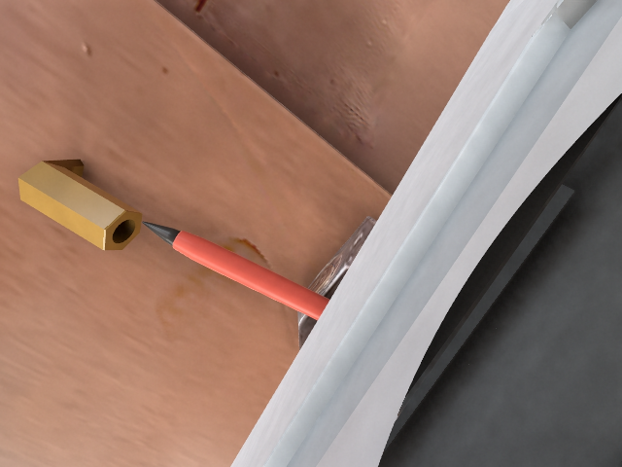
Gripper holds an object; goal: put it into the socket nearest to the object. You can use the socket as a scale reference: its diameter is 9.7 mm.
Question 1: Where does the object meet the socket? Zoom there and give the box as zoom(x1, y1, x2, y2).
zoom(90, 170, 220, 300)
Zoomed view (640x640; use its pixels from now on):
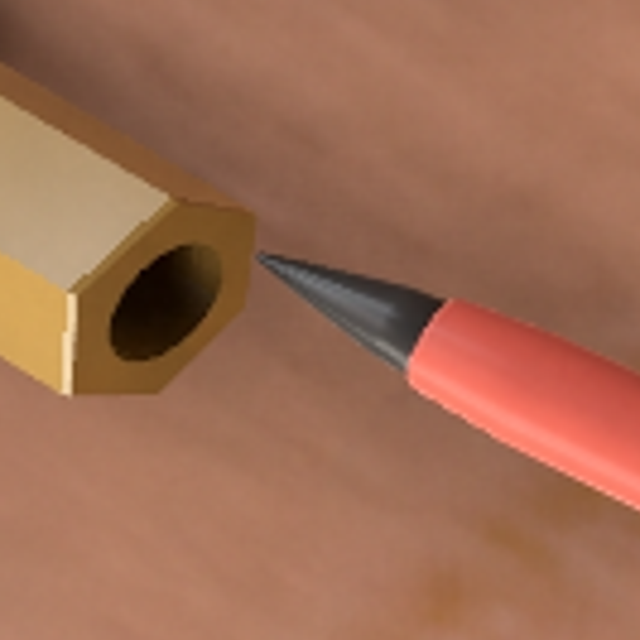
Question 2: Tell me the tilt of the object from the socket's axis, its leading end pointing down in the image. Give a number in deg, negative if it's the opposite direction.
5
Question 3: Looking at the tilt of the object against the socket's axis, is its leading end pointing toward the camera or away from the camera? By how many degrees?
11 degrees toward
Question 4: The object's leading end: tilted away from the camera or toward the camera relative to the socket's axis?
Toward
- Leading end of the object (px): [258, 255]
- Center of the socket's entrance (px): [167, 302]
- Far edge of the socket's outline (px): [202, 321]
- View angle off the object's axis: 70 degrees
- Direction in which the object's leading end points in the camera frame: [-0.88, -0.45, -0.11]
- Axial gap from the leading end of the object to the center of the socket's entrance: 2.9 mm
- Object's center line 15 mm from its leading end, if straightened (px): [429, 356]
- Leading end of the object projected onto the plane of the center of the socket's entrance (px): [225, 236]
